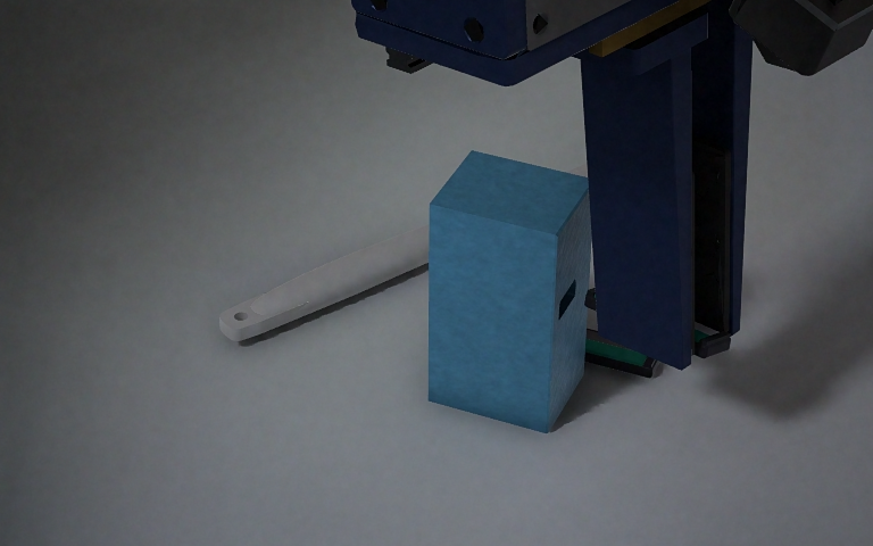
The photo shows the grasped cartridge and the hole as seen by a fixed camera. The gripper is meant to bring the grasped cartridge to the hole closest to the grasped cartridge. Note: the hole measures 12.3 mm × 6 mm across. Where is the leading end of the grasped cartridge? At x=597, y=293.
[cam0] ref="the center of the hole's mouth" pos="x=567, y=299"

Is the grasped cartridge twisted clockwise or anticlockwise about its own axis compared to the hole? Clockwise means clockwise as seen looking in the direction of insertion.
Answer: clockwise
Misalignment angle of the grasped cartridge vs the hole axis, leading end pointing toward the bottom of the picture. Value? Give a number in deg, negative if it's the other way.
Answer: -8
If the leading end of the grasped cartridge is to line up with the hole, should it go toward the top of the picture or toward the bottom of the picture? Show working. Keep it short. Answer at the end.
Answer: Leading end at x=597, y=293, hole at x=567, y=299
Gap along the axis ≈ 6.5 mm
Pushed straight in, it lands at x=573, y=287
Its miss has a component of 12.3 px toward the top of the picture
Scale that way ≈ 3.93 px/mm
Offset = 12.3 / 3.93 = 3.1 mm
Final answer: down
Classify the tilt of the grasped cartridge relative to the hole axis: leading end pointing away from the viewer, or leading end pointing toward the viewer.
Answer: away
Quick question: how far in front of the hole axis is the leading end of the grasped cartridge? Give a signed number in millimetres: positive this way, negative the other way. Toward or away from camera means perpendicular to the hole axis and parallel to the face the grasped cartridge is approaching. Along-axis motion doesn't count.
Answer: -2.9
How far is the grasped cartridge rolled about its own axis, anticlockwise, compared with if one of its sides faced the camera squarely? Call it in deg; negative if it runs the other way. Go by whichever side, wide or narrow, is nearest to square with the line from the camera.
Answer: 25
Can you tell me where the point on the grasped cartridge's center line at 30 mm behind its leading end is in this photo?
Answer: x=691, y=335
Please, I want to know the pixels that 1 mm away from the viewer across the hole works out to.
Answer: 1.0
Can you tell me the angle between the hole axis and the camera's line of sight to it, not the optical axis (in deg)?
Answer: 75°
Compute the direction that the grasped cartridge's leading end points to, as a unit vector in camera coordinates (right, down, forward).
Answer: [-0.72, -0.33, 0.61]
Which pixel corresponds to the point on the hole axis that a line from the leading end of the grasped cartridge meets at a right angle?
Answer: x=591, y=305
